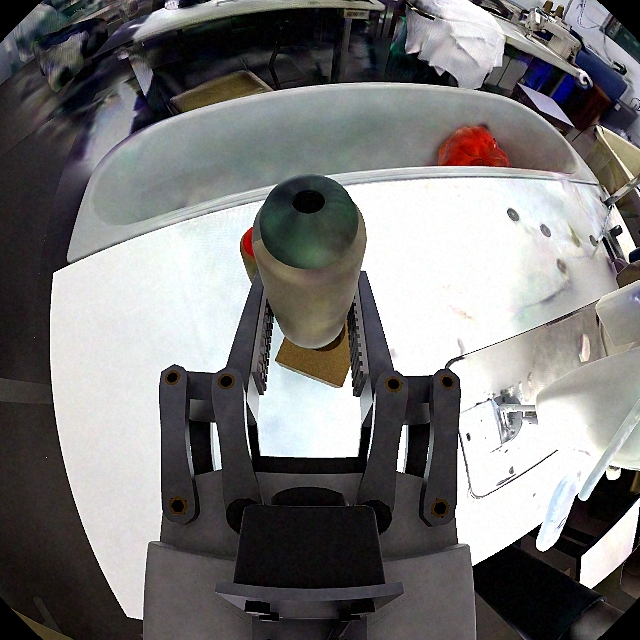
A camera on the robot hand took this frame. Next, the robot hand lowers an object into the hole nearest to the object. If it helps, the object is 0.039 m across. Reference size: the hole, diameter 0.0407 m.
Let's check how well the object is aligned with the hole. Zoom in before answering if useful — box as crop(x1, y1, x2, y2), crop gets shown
crop(160, 100, 480, 420)
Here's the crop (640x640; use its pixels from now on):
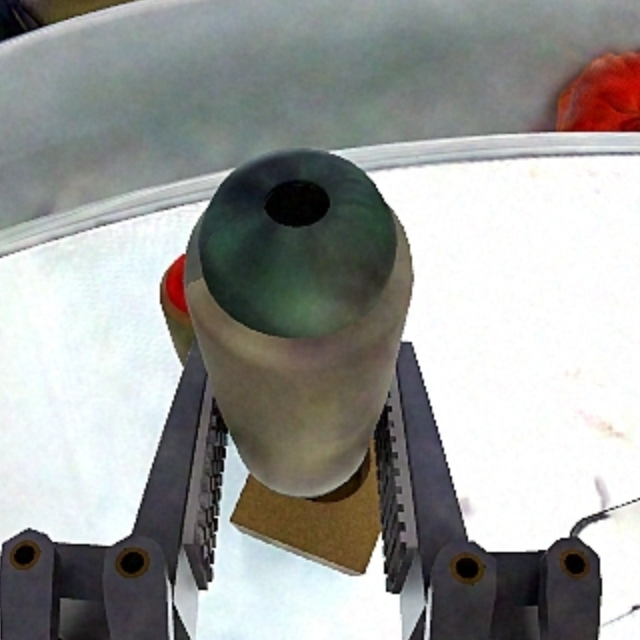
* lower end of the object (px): (302, 437)
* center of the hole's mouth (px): (325, 457)
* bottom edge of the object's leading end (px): (302, 498)
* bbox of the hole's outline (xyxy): [279, 413, 370, 503]
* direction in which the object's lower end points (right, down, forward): [-0.02, 0.24, 0.97]
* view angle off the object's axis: 14°
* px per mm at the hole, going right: 2.2
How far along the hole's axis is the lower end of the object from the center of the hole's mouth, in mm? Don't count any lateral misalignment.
Hard to tell when looking along the axis: probably 70 to 97 mm. A look from the side would settle it.
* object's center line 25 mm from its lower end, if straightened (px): (304, 413)
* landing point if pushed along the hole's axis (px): (299, 484)
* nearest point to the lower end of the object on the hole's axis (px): (340, 400)
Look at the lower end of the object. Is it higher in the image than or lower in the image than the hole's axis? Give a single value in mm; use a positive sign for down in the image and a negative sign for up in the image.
12
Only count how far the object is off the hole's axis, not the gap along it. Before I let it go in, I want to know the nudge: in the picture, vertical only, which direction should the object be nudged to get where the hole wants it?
Up
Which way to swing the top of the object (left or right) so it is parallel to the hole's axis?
right
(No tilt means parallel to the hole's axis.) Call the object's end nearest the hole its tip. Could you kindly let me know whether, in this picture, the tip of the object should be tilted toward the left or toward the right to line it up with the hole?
The tip should be tilted toward the left.
